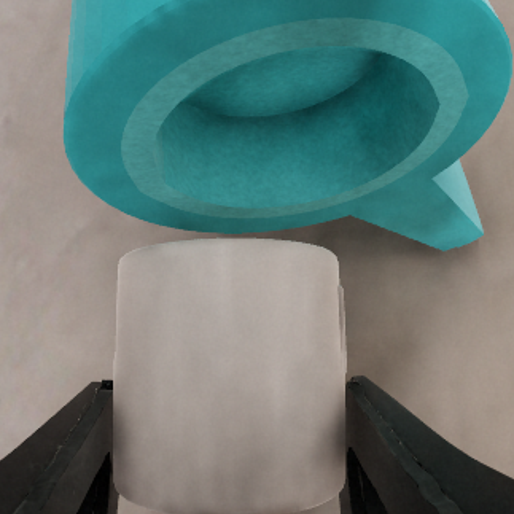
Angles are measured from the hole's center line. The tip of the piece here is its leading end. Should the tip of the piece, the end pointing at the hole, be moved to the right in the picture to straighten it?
No
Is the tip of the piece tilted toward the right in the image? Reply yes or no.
yes
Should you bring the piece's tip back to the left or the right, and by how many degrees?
The left, 7°
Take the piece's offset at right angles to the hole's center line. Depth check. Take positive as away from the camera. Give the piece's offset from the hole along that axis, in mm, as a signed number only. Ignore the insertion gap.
+22.7
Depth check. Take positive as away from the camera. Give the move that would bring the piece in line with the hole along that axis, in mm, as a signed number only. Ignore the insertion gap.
-22.7
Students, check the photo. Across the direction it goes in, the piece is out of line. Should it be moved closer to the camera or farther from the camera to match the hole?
Closer
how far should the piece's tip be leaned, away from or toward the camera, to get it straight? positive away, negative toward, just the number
+7°
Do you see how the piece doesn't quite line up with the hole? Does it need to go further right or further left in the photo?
It needs to go further right.
